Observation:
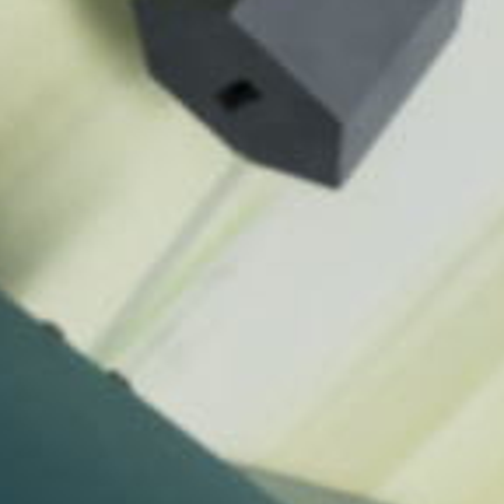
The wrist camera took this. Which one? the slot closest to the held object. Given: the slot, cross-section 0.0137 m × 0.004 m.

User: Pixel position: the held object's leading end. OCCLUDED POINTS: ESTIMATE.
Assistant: (240, 162)

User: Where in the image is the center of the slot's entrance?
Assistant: (236, 96)

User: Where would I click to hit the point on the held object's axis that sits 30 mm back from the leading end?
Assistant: (121, 320)

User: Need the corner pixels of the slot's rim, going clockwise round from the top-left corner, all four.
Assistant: (211, 96), (243, 77), (263, 96), (229, 112)

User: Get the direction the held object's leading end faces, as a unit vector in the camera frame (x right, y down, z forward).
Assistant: [0.61, -0.79, 0.00]

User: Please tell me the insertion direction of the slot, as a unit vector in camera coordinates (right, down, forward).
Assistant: [0.63, -0.77, 0.14]

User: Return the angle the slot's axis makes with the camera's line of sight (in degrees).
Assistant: 67°

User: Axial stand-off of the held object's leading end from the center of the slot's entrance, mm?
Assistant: 8.1 mm

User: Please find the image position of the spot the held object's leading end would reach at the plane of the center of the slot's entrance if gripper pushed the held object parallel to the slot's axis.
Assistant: (271, 124)

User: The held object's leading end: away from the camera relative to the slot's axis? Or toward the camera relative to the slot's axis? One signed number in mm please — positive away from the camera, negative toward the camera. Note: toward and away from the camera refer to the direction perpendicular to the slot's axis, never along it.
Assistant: 0.0

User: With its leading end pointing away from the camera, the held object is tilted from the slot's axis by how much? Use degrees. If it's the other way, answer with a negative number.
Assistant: -8

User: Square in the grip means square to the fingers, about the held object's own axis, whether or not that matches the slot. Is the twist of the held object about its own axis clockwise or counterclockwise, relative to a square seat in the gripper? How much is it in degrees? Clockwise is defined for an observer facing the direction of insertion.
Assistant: counterclockwise, 9°

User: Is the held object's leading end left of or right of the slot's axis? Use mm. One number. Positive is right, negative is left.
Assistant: +6.9

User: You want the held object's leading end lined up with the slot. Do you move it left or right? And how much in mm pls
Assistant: left, 6.9 mm
